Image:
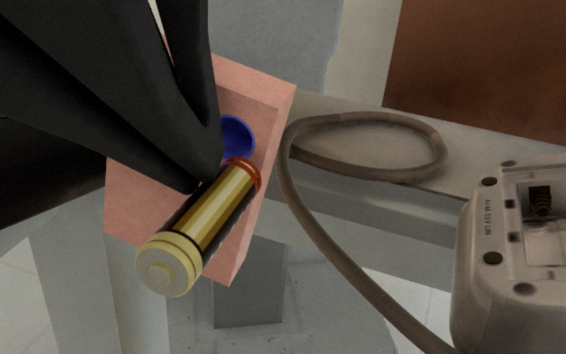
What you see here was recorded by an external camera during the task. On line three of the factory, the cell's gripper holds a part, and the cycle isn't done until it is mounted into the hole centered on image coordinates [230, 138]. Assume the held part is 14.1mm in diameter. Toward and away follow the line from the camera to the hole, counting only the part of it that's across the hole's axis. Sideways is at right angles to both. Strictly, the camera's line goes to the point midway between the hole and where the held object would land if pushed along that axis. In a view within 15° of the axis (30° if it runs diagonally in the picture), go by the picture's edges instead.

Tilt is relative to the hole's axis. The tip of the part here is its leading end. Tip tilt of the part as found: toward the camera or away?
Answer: As found, the tip is tilted 5° away from the camera.

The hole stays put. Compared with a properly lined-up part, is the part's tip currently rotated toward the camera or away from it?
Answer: The tip is rotated 5° away from the camera.

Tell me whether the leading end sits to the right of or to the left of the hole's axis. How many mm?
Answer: 10 mm right

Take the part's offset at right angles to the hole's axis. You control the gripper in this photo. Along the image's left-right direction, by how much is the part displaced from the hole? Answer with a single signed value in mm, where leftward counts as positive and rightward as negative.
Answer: -10 mm

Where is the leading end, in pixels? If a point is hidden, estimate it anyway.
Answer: (240, 177)

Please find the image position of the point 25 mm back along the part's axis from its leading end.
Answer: (206, 218)

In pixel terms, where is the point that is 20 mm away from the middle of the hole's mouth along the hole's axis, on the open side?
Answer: (203, 169)

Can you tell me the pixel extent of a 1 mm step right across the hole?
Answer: 3.1

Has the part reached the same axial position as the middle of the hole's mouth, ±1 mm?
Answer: No

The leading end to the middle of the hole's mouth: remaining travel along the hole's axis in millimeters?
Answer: 13 mm

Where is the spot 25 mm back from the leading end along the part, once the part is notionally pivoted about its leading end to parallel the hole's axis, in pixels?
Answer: (205, 225)

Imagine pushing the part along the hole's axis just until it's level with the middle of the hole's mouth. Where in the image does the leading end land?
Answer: (255, 156)
